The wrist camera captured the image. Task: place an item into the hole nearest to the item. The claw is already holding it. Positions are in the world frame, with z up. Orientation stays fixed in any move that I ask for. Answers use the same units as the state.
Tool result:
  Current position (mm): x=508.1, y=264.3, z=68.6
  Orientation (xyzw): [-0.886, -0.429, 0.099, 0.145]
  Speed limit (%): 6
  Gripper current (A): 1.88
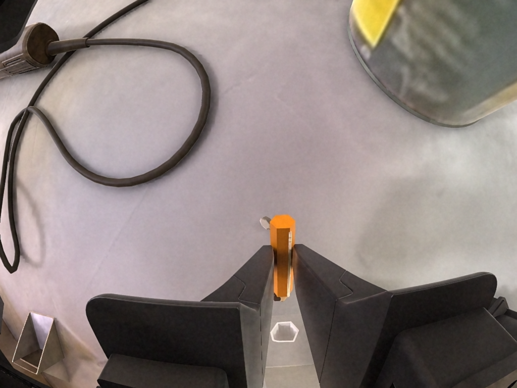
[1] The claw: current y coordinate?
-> 264.3 mm

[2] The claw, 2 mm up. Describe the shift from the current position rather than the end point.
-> x=0.0, y=0.0, z=2.0
